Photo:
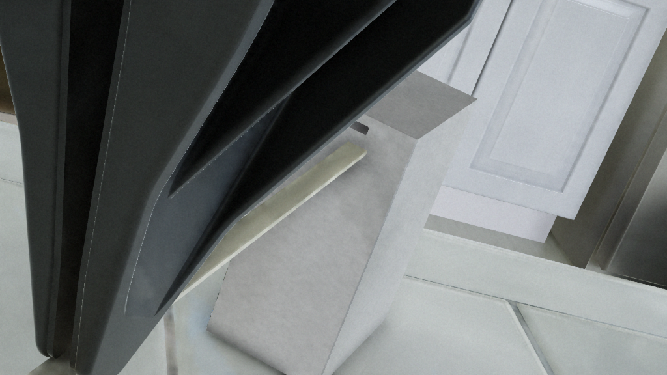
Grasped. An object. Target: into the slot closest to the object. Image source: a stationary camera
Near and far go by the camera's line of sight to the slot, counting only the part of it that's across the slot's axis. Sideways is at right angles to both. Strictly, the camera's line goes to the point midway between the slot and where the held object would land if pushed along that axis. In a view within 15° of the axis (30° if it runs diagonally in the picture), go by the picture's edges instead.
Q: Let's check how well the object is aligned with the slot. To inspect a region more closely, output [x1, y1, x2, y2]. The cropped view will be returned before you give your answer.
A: [300, 70, 440, 210]
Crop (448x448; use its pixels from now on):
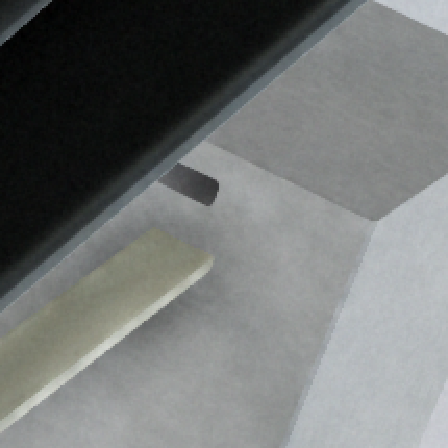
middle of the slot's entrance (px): (181, 178)
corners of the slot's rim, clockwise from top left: (151, 148), (221, 182), (211, 208), (141, 174)
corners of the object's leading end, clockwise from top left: (151, 226), (215, 256), (209, 273), (146, 242)
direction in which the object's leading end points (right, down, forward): [0.40, -0.32, 0.86]
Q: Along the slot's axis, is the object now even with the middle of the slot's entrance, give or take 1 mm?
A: no
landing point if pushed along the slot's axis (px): (217, 227)
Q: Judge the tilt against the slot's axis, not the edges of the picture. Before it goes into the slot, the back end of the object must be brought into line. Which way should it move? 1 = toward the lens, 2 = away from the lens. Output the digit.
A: 1
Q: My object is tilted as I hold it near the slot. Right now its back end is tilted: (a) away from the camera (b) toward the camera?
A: a
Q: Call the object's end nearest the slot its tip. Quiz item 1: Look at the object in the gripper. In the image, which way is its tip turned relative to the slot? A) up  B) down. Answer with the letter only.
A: A
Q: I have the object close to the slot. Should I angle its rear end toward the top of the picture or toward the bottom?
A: Top
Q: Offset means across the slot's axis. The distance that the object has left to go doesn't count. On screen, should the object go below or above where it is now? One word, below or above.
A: above
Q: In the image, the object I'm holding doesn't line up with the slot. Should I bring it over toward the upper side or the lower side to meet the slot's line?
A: upper
